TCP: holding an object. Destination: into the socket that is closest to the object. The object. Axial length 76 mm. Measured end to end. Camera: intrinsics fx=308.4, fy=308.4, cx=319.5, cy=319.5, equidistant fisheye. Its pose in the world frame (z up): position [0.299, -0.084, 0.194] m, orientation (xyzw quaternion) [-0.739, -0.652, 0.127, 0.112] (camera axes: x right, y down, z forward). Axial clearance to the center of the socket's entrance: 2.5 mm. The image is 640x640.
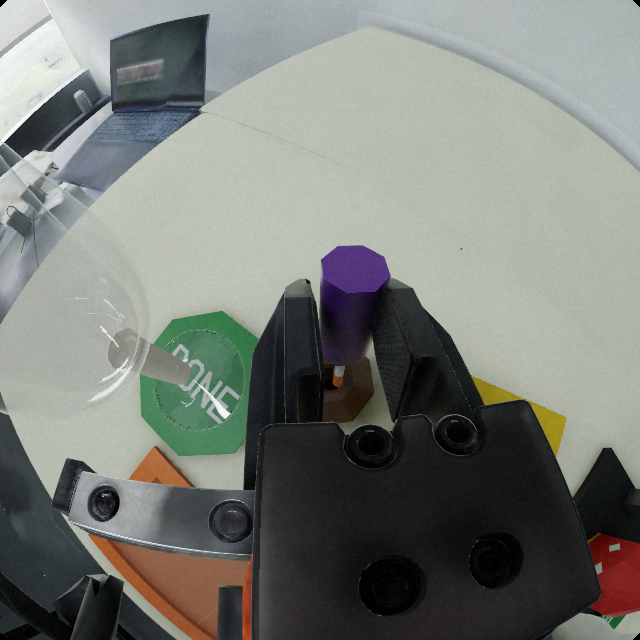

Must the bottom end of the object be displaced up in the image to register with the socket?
yes
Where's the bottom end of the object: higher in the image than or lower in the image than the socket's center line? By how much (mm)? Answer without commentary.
lower, 3.0 mm
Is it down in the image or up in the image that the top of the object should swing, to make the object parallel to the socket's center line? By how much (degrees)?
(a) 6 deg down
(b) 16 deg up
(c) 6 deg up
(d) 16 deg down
d
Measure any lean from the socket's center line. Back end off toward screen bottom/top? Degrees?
Toward screen top, 16°
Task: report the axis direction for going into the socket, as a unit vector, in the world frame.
[0.00, 0.00, -1.00]
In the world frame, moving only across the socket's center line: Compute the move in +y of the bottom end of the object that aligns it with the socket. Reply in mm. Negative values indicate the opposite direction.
-3.1
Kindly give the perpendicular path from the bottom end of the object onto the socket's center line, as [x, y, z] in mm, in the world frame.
[-3.4, -3.1, 0.0]
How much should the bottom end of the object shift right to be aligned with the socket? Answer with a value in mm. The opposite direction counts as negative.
-3.4
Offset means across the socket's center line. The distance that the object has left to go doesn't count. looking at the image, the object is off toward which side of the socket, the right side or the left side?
the right side
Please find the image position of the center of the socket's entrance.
(330, 378)
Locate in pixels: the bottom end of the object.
(337, 383)
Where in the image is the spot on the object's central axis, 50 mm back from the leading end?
(347, 322)
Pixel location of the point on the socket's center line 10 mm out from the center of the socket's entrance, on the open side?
(329, 374)
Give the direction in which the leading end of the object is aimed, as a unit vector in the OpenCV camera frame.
[-0.02, 0.58, 0.81]
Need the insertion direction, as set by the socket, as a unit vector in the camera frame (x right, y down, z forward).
[0.04, 0.33, 0.94]
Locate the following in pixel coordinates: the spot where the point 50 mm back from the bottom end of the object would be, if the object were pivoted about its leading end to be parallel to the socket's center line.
(339, 362)
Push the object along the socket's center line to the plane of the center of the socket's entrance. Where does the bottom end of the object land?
(337, 384)
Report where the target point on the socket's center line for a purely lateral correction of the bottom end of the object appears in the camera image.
(329, 377)
